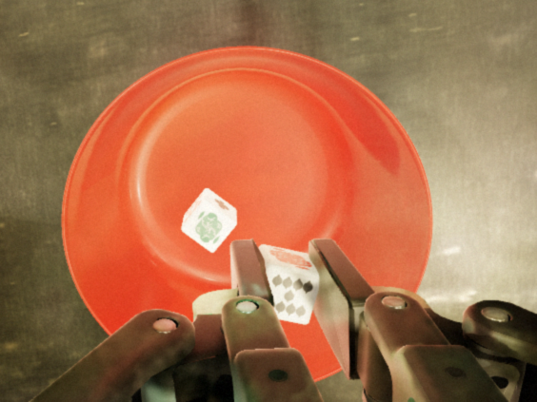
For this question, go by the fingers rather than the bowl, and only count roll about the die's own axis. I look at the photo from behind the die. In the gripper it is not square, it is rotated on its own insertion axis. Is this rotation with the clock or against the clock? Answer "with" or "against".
with
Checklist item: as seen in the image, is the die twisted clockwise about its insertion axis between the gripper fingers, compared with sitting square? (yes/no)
Yes
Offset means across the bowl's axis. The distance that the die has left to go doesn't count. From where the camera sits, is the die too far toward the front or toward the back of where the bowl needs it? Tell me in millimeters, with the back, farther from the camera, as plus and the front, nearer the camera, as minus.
+9.9 mm
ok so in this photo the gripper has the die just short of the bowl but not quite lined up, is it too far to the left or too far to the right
too far to the right
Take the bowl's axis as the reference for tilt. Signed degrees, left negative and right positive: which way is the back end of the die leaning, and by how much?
+6°
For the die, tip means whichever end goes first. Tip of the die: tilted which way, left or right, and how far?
6° to the left
